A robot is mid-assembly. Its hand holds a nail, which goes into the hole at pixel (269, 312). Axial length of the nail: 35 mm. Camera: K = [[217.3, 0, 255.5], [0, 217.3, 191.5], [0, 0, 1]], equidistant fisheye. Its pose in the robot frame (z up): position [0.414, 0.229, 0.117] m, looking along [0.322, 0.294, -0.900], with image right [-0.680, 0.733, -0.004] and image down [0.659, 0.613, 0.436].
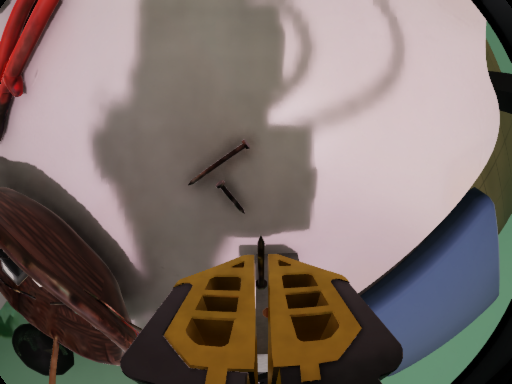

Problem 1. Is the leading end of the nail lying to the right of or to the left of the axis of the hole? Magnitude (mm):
left, 4 mm
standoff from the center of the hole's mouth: 21 mm

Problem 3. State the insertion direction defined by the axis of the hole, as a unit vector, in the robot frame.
[0.72, 0.70, 0.00]

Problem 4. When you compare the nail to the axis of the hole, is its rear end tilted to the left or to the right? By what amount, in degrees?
0 deg

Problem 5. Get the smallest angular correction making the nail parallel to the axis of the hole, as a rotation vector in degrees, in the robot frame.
[5, -5, 0]
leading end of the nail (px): (261, 284)
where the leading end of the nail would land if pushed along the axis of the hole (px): (261, 307)

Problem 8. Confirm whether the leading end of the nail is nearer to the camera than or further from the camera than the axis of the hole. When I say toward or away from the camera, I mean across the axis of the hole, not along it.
further

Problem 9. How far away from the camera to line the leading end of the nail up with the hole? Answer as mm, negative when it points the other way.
-3
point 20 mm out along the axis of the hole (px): (269, 291)

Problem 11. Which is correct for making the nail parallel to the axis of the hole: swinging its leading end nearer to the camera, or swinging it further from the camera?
nearer
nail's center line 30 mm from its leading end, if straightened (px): (260, 238)

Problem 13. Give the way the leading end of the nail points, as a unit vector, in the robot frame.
[0.71, 0.69, -0.12]
